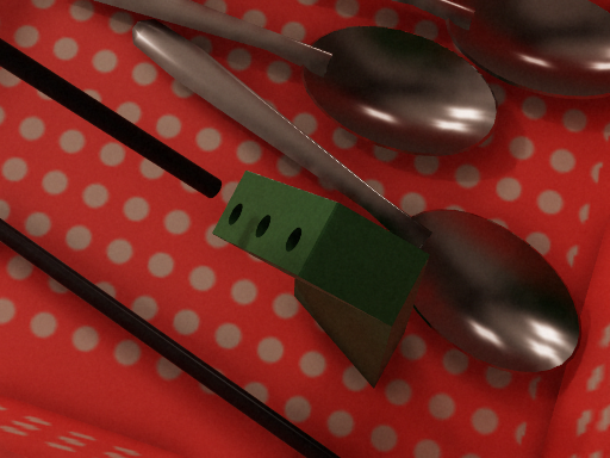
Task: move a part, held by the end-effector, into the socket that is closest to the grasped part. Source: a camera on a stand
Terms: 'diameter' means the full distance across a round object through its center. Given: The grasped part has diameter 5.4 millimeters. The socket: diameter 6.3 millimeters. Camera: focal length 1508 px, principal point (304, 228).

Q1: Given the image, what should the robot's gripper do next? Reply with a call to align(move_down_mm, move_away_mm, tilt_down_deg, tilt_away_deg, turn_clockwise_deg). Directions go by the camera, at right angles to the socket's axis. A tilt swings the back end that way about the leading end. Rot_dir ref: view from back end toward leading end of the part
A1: align(2.3, -5.4, 3, 8, 0)
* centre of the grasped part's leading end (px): (215, 189)
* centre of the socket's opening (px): (263, 226)
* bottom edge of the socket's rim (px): (256, 237)
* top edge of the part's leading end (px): (220, 179)
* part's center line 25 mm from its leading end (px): (136, 139)
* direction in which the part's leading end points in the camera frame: [0.72, 0.46, 0.52]
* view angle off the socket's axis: 67 degrees
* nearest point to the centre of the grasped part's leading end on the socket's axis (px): (217, 201)
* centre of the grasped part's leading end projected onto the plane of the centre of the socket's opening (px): (260, 214)
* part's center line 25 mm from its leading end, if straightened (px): (129, 141)
